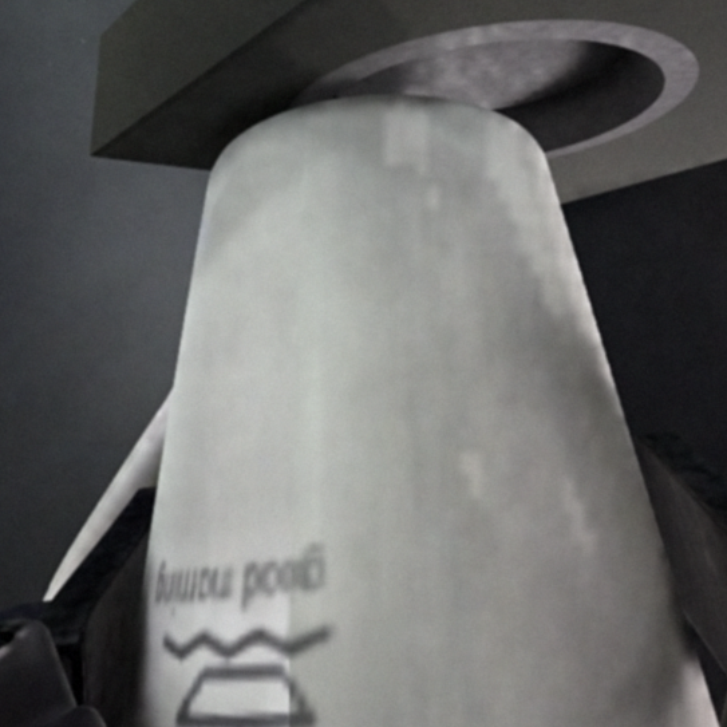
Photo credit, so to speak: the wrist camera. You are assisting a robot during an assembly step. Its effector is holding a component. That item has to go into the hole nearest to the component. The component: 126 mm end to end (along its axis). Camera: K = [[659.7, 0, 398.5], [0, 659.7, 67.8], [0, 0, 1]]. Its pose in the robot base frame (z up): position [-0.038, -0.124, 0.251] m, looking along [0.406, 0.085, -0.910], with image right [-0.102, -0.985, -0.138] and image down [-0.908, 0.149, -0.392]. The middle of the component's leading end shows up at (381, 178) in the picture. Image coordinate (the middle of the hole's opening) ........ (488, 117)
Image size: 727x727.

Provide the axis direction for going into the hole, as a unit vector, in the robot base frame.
[1.00, 0.00, 0.00]
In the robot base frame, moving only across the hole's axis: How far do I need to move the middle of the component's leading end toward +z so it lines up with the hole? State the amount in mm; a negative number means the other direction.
3
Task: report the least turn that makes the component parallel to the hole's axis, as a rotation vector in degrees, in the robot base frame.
[0, -11, -1]
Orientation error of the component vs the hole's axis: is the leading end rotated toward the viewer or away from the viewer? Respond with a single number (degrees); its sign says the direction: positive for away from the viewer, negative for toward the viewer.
11
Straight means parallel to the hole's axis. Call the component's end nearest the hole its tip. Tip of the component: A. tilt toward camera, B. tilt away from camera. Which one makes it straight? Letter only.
A
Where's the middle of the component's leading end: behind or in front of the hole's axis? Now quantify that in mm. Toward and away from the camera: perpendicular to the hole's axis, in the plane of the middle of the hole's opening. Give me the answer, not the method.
Behind, 5 mm
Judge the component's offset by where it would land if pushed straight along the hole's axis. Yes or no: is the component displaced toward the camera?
No
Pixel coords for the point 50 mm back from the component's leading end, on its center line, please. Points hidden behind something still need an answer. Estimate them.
(401, 441)
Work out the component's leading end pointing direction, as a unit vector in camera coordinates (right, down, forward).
[-0.08, -0.81, 0.57]
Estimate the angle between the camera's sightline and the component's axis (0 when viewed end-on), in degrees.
64°
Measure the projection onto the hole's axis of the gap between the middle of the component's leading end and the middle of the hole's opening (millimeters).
9 mm
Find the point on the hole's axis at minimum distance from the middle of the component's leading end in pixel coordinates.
(495, 159)
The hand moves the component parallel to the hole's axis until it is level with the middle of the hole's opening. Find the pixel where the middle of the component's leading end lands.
(377, 138)
